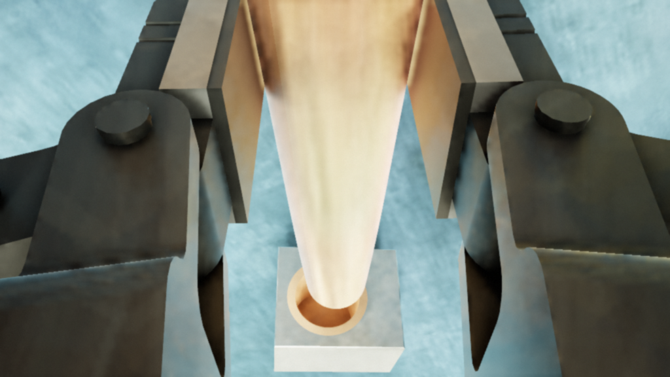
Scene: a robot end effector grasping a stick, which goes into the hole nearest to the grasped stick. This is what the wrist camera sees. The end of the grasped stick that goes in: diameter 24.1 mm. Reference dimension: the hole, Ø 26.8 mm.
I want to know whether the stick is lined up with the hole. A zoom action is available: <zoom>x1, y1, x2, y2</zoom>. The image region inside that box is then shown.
<zoom>190, 77, 490, 377</zoom>
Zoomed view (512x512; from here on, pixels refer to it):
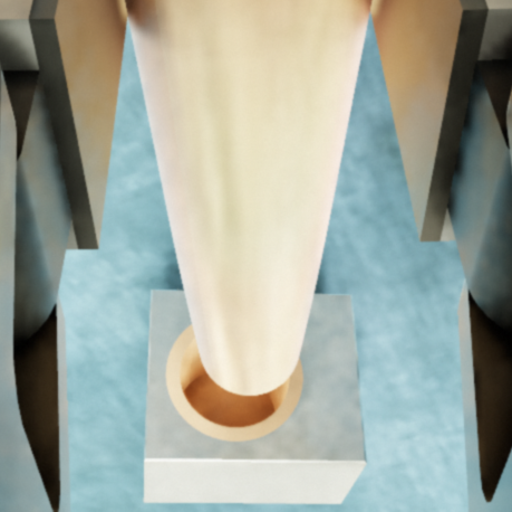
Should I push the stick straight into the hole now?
Not yet. Tilt the stick's tail end 3.6 degrees right and 9.4 degrees away from the camera, pivoting on its leading end. Move the stick 2.0 mm left and 1.0 mm towards the camera. Then guide it straight in.
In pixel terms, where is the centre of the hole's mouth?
(234, 373)
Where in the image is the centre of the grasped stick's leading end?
(249, 346)
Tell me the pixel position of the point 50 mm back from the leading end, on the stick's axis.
(249, 273)
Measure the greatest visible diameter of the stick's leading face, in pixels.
101 px
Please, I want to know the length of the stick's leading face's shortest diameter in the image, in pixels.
98 px
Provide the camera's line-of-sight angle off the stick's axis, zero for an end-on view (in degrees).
15.2 degrees
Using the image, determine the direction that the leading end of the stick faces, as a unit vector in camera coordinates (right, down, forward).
[0.00, 0.41, 0.91]
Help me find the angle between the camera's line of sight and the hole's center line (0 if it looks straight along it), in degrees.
22.6 degrees
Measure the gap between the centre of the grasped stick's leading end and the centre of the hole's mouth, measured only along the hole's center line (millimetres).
15.5 mm
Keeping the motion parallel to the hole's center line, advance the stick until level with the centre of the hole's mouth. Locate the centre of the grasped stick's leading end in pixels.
(243, 371)
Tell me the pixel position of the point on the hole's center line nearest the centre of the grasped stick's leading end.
(240, 347)
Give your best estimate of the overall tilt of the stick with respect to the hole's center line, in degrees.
10.1 degrees
